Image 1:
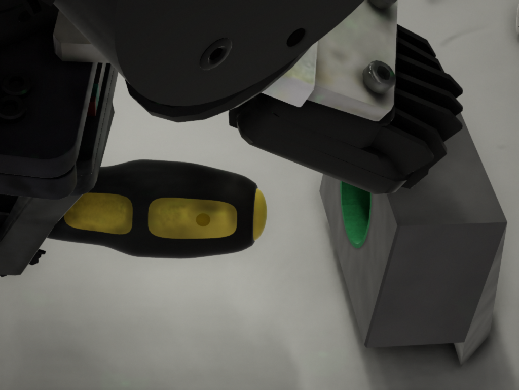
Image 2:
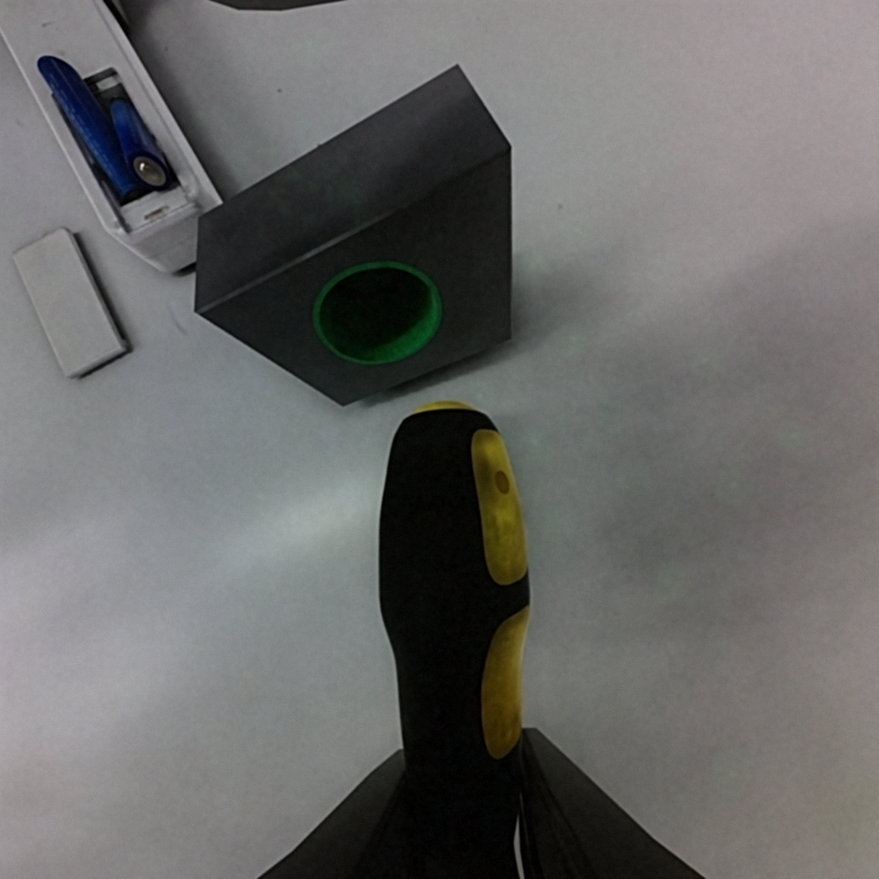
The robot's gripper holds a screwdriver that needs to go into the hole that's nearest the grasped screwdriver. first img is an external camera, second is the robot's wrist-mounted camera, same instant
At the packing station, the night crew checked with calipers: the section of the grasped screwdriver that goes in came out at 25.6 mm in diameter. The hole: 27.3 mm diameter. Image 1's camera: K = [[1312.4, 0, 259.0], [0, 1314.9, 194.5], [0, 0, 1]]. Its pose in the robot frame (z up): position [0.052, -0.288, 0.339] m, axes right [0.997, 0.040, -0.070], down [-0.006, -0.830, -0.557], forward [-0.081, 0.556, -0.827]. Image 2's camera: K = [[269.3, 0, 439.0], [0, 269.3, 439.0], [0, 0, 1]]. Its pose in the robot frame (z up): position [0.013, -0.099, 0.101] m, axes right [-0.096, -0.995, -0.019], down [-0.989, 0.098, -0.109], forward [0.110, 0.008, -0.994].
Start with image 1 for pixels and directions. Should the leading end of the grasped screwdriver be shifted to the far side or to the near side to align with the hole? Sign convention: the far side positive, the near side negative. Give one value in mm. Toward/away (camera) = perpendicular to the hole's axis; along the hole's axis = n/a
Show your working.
Image 1: leading end at (266, 215), hole at (355, 193)
Image 2: leading end at (444, 403), hole at (381, 323)
Let g be the gap along the axis, d the offset away from image 1's camera, and s the offset downward in image 1
s ≈ 4.9 mm
In image 1 it looks 23.4 mm out along the axis: 0.96 g + 0.28 d = 23.4
In image 2 it looks 7.8 mm across the axis (right is positive): -0.49 d + 0.87 s = 7.8
Solving: g = 26.5 mm, d = -7.2 mm
Final answer: 7.2

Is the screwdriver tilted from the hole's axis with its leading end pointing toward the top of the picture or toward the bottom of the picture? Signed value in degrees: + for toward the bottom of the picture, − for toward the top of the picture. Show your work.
Leading end at (266, 215)
30 mm back along its center line: (153, 208)
If it were straight, that would be at (153, 218)
The difference has a component of 9.9 px toward the top of the picture
At about 3.84 px/mm, that's 9.9 / 3.84 = 2.6 mm
Its rear end leans asin(2.6 / 30) = 5° that way, so its leading end points toward the bottom of the picture
Final answer: 5

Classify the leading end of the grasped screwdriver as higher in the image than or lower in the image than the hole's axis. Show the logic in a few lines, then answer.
Leading end at (266, 215), hole at (355, 193)
Gap along the axis ≈ 26.4 mm
Pushed straight in, it lands at (363, 211)
Its miss has a component of 18.4 px toward the bottom of the picture
Scale that way ≈ 3.72 px/mm
Offset = 18.4 / 3.72 = 4.9 mm
Final answer: lower

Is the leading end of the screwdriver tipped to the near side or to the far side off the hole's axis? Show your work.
If it were straight, the screwdriver would be seen about 78° from end-on
It's seen about 94° from end-on
Its rear end leans 94 - 78 = 16° to the far side, so its leading end points to the near side
Final answer: near side

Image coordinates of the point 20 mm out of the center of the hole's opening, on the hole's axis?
(283, 195)

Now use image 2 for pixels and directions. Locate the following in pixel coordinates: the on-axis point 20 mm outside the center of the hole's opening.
(400, 395)

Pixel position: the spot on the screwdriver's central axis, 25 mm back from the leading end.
(451, 538)

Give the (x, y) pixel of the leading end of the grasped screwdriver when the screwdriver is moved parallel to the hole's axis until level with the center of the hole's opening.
(412, 303)
